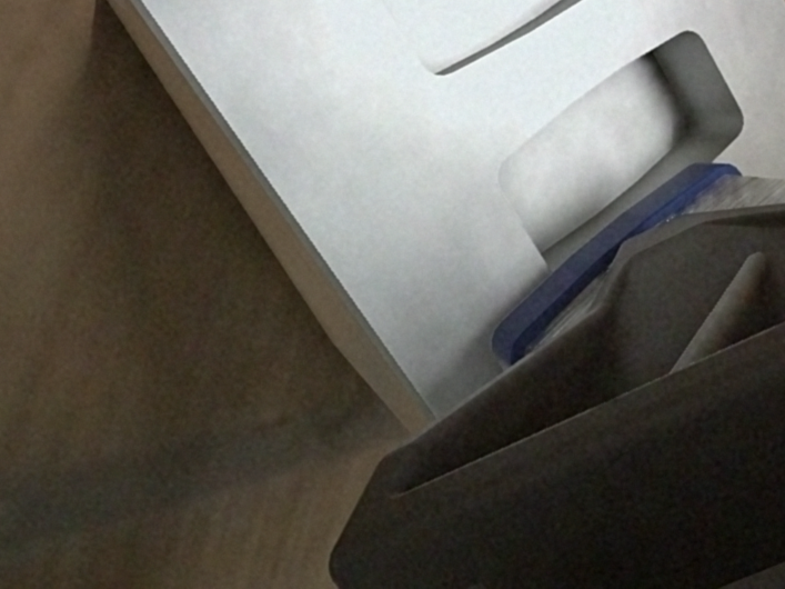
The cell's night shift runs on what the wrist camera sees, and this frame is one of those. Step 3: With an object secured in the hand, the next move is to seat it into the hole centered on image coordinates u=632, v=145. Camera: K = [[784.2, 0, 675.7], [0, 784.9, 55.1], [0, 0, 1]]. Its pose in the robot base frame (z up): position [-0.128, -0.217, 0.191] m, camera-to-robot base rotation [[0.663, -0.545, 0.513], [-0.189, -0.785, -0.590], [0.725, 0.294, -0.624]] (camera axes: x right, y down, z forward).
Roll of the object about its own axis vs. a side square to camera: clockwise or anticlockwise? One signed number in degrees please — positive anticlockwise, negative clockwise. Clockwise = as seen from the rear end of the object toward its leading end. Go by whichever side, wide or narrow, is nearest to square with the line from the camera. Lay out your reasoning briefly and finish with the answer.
Across its leading end, its midline runs from [517, 392] to [726, 205]
Square to the camera, that would run from [579, 437] to [677, 159]
So it's rolled about 33° clockwise
=> -33
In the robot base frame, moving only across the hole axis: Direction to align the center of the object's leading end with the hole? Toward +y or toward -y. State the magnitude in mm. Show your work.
Move toward the bottom of the picture ≈ -26.4 mm, along [-0.74, -0.61, 0.30]
Move further from the camera ≈ -1.5 mm, along [0.68, -0.64, 0.36]
y: -26.4 × -0.61 + -1.5 × -0.64 = 17.1 mm
=> +y, 17.1 mm
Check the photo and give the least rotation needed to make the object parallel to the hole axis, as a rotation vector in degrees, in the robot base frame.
[0, 1, -1]
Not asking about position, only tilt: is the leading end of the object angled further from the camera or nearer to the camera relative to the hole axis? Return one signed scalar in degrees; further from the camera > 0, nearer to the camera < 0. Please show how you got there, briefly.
Leading end at [630, 290]
10 mm back along its center line: [658, 300]
If it were straight, that would be at [659, 300]
The difference has a component of 0.6 px nearer to the camera
At about 4.93 px/mm, that's 0.6 / 4.93 = 0.1 mm
Its rear end leans asin(0.1 / 10) = 1° that way, so its leading end points further from the camera
=> +1
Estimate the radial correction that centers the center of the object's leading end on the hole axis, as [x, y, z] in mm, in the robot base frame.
[18.4, 17.0, -8.4]
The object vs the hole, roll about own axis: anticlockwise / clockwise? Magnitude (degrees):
0°
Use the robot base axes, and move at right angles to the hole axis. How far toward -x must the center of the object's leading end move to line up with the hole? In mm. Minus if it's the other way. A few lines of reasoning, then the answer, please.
Move toward the bottom of the picture ≈ -26.4 mm, along [-0.74, -0.61, 0.30]
Move further from the camera ≈ -1.5 mm, along [0.68, -0.64, 0.36]
x: -26.4 × -0.74 + -1.5 × 0.68 = 18.5 mm
=> -18.5
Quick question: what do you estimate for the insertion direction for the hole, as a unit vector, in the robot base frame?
[0.03, -0.47, -0.88]
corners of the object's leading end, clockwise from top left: [475, 329], [694, 149], [756, 259], [558, 452]
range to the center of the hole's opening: 15.4 cm
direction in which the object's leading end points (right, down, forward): [-0.52, 0.08, 0.85]
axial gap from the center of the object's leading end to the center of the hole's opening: 6.0 mm
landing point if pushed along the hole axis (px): [615, 285]
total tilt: 1°
